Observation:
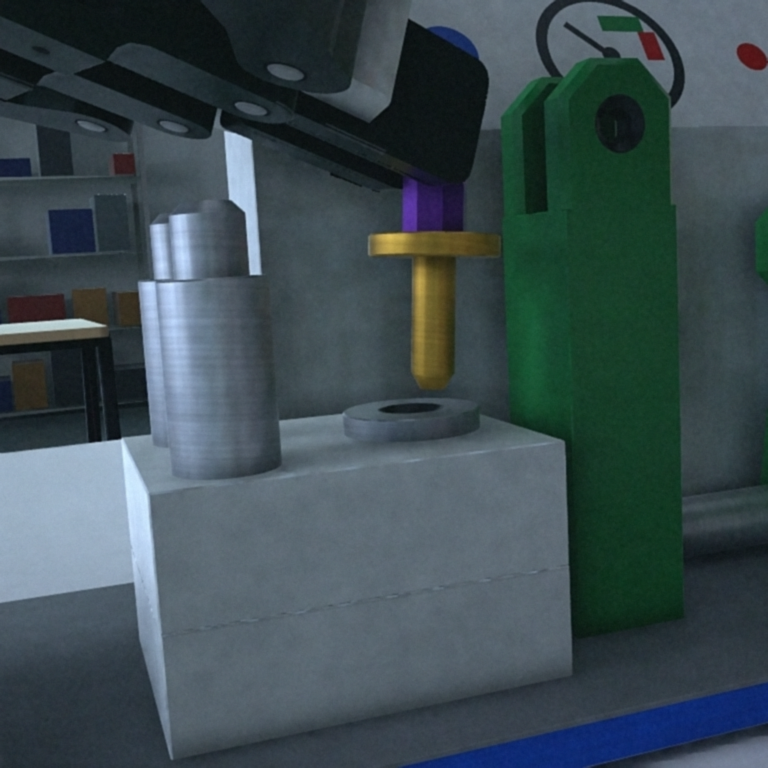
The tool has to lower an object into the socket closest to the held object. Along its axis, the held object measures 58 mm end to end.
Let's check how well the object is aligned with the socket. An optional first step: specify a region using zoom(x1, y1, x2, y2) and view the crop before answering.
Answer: zoom(310, 250, 550, 490)
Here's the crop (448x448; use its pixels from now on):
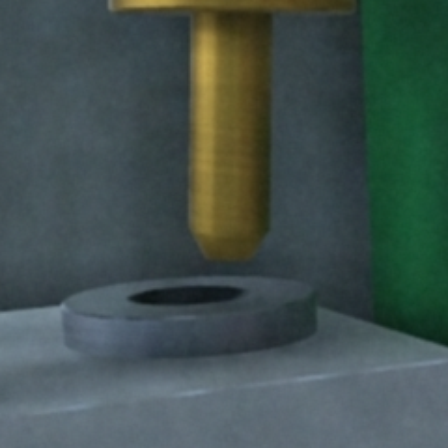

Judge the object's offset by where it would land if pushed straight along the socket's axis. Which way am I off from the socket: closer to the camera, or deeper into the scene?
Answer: Closer to the camera.

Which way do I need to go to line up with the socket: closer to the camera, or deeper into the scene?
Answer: Deeper into the scene.

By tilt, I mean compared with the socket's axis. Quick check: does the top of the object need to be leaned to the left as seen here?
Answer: Yes.

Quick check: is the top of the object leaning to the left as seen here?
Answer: No.
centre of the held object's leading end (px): [229, 258]
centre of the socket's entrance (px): [187, 295]
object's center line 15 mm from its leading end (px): [230, 106]
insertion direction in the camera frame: [0.06, 0.99, 0.13]
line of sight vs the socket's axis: 81°
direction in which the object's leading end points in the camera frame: [-0.01, 1.00, 0.10]
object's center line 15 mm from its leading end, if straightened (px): [221, 106]
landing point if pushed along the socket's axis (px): [231, 300]
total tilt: 4°
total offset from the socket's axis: 6.6 mm
